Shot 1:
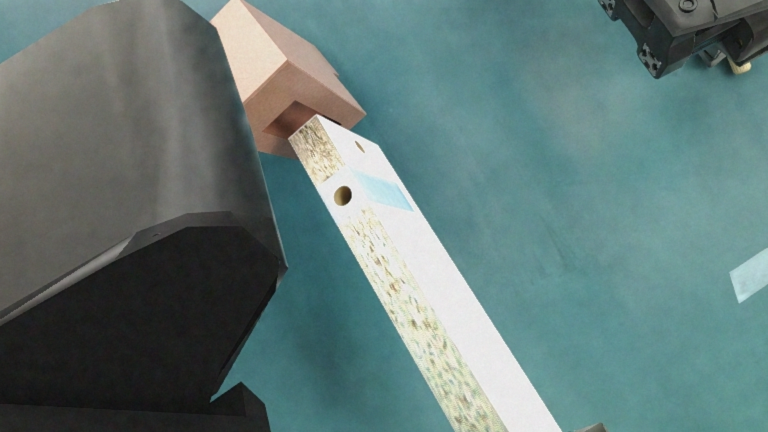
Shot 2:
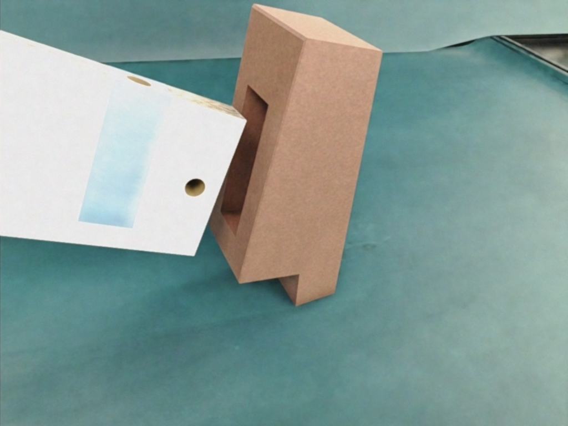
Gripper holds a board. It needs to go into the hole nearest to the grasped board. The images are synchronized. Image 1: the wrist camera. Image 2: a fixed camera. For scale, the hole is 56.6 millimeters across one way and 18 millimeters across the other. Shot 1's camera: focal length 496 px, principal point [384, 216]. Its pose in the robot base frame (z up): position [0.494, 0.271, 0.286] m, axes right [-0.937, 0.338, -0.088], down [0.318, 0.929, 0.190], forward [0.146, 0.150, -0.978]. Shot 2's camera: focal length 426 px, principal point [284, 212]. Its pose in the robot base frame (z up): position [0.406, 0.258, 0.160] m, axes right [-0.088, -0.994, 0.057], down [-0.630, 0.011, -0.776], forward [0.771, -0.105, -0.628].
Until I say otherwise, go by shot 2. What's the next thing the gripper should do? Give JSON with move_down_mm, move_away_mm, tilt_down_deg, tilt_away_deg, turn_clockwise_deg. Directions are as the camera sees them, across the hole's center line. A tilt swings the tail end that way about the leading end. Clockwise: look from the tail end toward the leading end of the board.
{"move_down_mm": -6.5, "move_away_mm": 2.9, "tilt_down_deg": 13, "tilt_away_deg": 2, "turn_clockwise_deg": 6}
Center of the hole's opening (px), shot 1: [306, 127]
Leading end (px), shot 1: [337, 142]
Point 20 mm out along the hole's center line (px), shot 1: [334, 162]
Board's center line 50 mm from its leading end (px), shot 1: [394, 236]
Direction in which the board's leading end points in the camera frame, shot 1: [-0.50, -0.81, 0.31]
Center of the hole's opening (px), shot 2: [241, 164]
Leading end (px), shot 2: [212, 182]
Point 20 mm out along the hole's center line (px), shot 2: [190, 165]
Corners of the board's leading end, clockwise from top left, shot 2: [232, 106], [247, 120], [194, 255], [184, 233]
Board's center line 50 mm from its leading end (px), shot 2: [59, 150]
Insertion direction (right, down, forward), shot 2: [0.86, -0.06, 0.51]
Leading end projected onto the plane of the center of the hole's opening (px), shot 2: [244, 181]
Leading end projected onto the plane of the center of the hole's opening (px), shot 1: [319, 120]
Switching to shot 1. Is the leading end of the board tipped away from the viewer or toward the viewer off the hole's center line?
Away
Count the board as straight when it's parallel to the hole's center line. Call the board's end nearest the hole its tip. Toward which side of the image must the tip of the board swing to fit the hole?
Left
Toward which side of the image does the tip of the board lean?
Right
